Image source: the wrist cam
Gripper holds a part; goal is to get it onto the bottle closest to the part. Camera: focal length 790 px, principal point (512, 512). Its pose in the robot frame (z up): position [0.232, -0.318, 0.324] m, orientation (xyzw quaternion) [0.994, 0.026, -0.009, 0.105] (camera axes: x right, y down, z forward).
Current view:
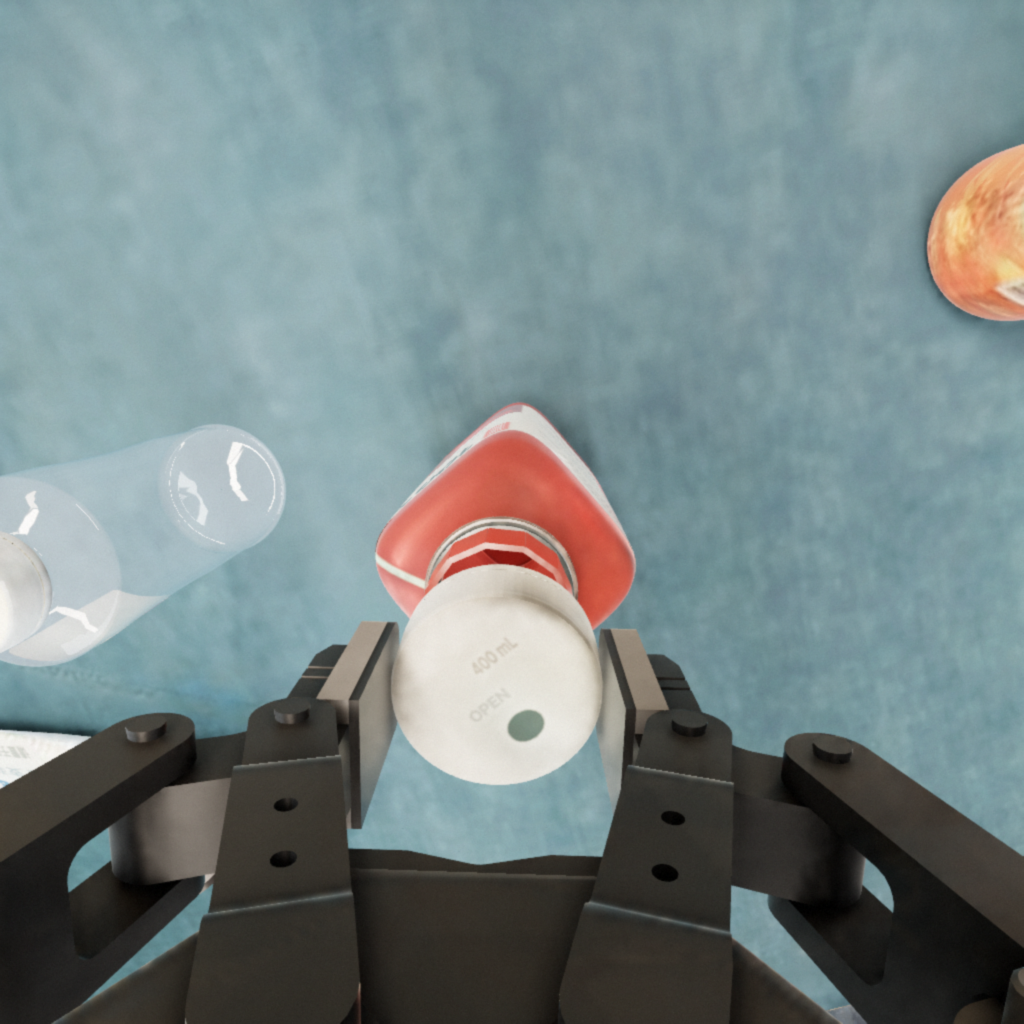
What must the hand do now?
Swing the part's tail end 3° towards the camera, pivoting on its leading end. Move the part 1.4 mm left and 3.0 mm towards the camera. Then slide it straight on.
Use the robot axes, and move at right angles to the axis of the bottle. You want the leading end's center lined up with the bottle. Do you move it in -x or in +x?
-x
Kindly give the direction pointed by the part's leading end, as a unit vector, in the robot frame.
[-0.01, 0.06, -1.00]
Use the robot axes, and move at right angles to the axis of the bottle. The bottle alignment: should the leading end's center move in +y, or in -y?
+y
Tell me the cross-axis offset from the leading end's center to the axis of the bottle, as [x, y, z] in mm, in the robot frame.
[-1.2, 3.1, 0.0]
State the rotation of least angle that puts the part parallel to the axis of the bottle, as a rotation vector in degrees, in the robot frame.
[-4, -1, 0]
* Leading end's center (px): (499, 654)
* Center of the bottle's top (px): (497, 616)
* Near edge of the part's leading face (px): (509, 564)
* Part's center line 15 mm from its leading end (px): (497, 689)
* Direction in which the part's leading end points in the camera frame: [0.02, -0.27, 0.96]
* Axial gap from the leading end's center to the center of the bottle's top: 14.8 mm
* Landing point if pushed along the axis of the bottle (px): (502, 629)
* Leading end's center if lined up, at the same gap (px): (494, 640)
